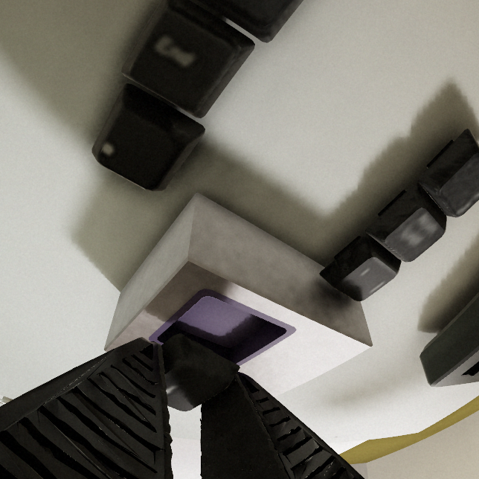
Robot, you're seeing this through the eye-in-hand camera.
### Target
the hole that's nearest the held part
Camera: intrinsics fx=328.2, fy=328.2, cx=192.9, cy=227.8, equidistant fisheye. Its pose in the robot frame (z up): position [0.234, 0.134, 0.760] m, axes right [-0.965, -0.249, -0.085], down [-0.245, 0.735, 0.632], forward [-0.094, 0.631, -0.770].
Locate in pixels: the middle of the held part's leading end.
x=182, y=353
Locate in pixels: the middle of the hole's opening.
x=220, y=336
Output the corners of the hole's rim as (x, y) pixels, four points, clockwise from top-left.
x=154, y=339, x=206, y=293, x=289, y=330, x=230, y=367
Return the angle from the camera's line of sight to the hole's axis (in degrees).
58°
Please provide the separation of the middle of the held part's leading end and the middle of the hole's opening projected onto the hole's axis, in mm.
6.8 mm
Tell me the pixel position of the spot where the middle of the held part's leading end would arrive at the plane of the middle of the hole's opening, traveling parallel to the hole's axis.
x=185, y=329
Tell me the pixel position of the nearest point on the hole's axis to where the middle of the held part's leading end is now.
x=219, y=361
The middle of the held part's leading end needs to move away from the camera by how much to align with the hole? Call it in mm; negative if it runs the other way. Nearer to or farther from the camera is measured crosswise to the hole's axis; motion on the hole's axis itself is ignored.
2.2
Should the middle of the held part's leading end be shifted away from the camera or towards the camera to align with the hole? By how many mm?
Away, 2.2 mm
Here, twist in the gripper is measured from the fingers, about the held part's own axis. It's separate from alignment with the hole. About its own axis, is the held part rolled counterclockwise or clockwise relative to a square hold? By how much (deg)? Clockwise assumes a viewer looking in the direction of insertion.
Clockwise, 10°
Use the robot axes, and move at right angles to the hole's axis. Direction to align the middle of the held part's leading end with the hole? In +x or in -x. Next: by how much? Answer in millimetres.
-x, 8.6 mm
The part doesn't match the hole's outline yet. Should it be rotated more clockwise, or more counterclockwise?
It should be rotated more counterclockwise.
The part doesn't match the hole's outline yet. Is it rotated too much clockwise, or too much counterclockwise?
It's rotated too much clockwise.
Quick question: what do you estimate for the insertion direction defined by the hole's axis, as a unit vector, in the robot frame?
[0.00, 0.00, -1.00]
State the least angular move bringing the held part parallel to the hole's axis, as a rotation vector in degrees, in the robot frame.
[-13, 4, 0]
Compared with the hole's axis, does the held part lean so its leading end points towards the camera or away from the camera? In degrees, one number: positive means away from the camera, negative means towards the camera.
12
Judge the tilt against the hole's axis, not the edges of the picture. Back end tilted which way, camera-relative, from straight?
Toward the camera.
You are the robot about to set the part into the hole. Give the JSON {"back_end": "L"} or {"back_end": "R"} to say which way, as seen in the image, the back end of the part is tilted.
{"back_end": "R"}
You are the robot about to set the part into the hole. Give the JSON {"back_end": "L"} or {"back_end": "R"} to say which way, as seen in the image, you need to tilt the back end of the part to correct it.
{"back_end": "L"}
